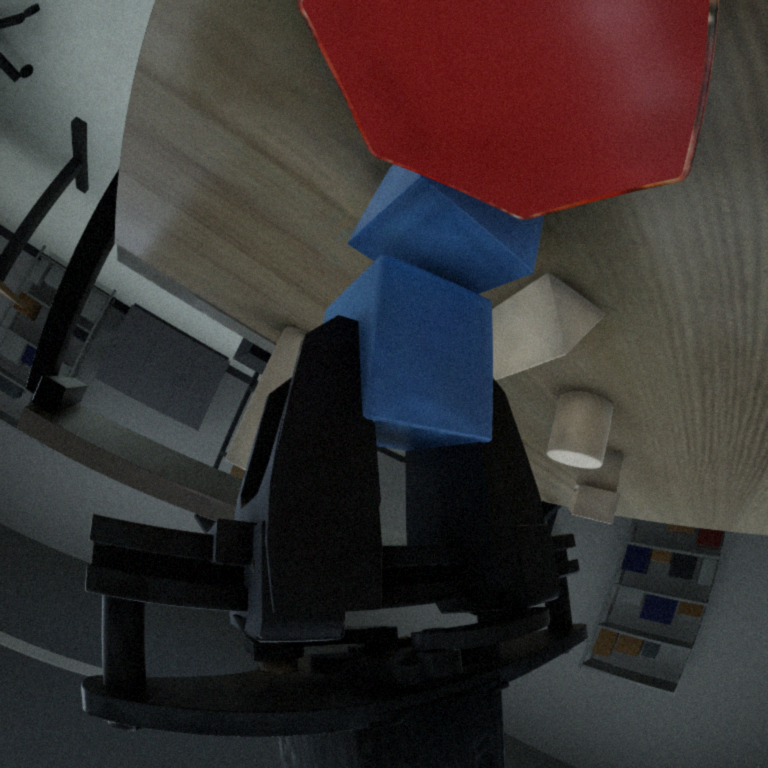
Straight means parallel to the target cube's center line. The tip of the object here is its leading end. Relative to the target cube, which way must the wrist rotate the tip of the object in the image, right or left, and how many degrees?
Right, 15 degrees
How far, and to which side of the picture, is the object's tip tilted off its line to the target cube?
15° to the left
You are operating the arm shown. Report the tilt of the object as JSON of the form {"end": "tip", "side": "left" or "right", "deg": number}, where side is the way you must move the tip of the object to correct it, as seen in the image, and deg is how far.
{"end": "tip", "side": "right", "deg": 15}
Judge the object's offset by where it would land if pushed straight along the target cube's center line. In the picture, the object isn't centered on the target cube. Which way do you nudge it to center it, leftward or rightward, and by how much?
Rightward, 2 mm
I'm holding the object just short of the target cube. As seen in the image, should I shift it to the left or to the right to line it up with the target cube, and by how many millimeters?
To the right, 2 mm
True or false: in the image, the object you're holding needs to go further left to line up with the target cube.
False
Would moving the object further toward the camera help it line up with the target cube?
Yes
